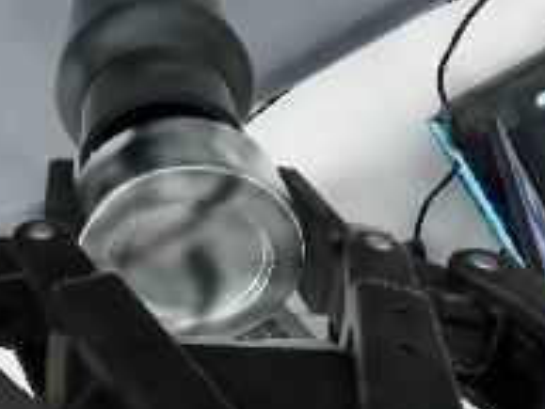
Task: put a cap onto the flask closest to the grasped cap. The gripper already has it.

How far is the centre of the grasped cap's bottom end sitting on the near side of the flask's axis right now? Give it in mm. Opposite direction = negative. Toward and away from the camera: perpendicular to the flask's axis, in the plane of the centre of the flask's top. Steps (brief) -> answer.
Leading end at x=174, y=207, flask at x=164, y=167
Gap along the axis ≈ 12.6 mm
Pushed straight on, it lands at x=170, y=180
Its miss has a component of 12.9 px to the far side
Scale that way ≈ 2.84 px/mm
Offset = 12.9 / 2.84 = 4.5 mm
=> -4.5
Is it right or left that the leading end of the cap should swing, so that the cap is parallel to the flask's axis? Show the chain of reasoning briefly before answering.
Leading end at x=174, y=207
20 mm back along its center line: x=187, y=259
If it were straight, that would be at x=183, y=260
The difference has a component of 3.7 px right
At about 4.17 px/mm, that's 3.7 / 4.17 = 0.9 mm
Its rear end leans asin(0.9 / 20) = 3° that way, so its leading end points left
=> right
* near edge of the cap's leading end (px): x=160, y=117
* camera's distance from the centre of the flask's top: 17.2 cm
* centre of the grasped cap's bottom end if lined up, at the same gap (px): x=168, y=194
